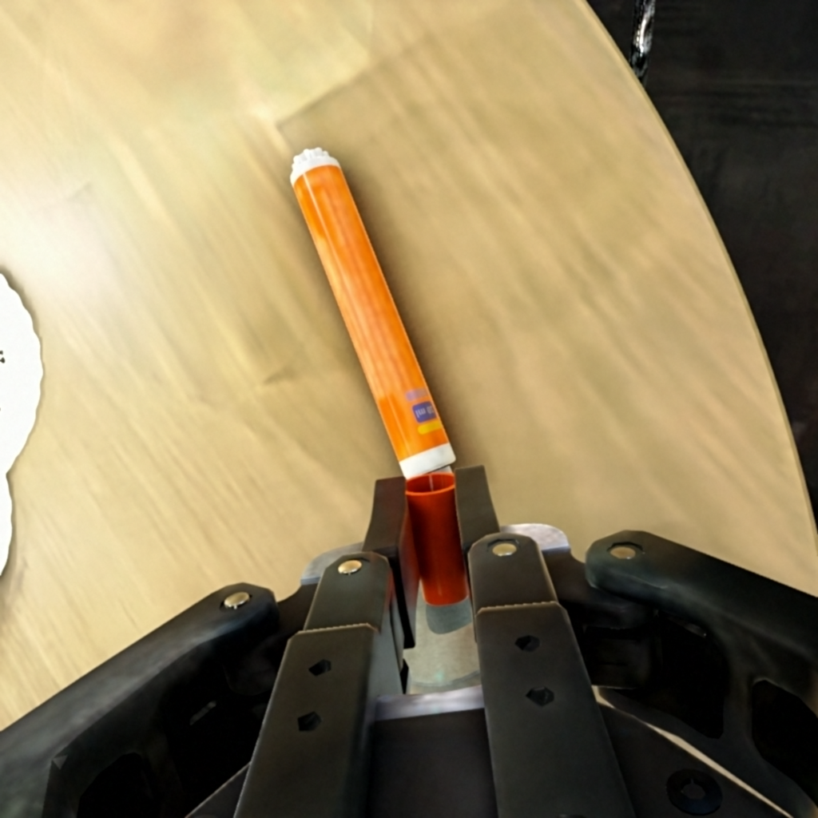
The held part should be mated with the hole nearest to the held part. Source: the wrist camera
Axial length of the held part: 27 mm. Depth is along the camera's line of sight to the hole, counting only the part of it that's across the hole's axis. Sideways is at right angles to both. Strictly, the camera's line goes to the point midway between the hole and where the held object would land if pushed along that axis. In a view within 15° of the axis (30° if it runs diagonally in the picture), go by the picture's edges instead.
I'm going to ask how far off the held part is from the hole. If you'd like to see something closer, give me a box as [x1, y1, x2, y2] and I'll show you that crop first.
[310, 430, 570, 690]
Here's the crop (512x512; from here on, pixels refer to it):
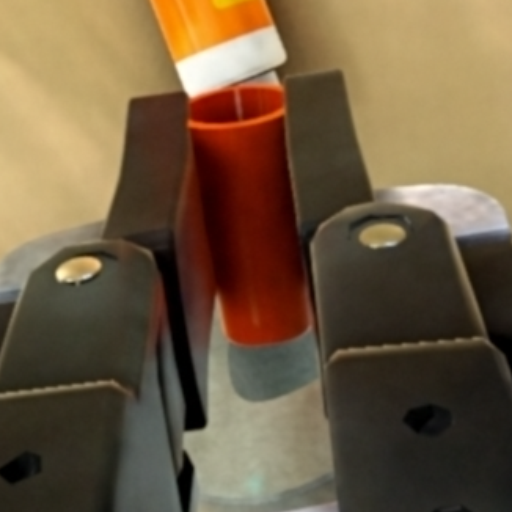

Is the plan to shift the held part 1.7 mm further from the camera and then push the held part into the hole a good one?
Not yet. Tilt the held part's rear end 24.9° to the left and 10.6° nearer to the camera, pivoting on its leading end. Then make that move, and guide it straight in.
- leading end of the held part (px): [268, 325]
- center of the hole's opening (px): [284, 343]
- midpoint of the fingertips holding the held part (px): [247, 161]
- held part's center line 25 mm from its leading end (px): [238, 124]
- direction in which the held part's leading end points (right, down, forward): [0.15, 0.97, 0.20]
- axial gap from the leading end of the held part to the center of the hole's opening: 5.3 mm
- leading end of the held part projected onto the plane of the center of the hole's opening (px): [288, 353]
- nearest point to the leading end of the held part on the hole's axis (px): [264, 315]
